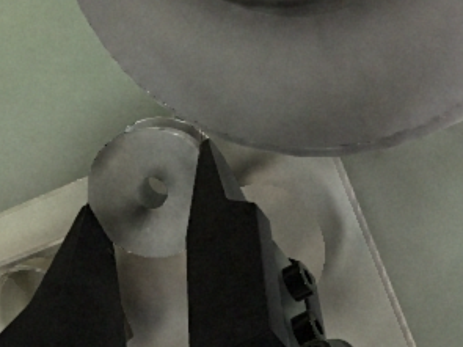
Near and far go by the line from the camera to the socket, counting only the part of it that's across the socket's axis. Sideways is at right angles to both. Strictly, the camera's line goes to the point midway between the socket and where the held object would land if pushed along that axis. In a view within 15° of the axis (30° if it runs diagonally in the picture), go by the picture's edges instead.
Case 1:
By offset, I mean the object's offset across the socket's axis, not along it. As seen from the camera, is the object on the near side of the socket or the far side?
far

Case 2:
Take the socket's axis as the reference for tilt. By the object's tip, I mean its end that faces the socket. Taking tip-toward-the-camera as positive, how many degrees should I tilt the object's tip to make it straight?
5 degrees

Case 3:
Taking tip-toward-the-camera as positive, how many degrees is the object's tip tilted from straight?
-5 degrees

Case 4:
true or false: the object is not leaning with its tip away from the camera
false

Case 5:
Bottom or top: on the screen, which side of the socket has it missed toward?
top

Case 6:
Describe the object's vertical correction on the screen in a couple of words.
Move it down

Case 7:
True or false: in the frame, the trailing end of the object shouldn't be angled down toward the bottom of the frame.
True
